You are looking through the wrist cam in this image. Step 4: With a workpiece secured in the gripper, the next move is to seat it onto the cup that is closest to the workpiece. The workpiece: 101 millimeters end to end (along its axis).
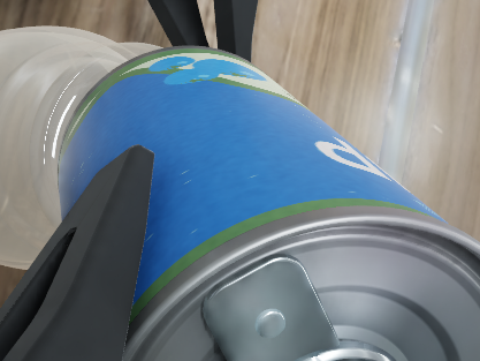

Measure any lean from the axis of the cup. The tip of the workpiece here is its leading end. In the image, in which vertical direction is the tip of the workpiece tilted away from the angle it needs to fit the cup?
Up
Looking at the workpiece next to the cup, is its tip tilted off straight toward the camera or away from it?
Its tip is tilted off away from the camera.
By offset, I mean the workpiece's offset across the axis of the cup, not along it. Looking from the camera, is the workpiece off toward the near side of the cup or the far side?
Far side
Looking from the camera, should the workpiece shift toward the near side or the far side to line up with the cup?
Near side
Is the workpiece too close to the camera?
No.
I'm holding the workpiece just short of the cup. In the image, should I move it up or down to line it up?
up
